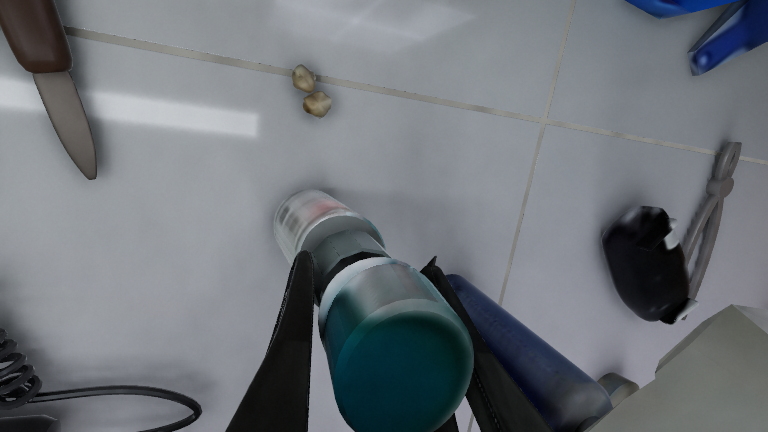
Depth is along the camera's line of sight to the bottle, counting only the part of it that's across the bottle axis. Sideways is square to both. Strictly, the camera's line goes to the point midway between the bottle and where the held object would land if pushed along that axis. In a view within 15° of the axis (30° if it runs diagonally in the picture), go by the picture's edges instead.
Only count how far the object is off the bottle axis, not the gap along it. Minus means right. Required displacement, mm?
-1 mm

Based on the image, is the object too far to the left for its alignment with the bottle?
Yes

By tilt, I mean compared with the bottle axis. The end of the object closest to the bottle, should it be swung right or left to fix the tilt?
It should be swung left.
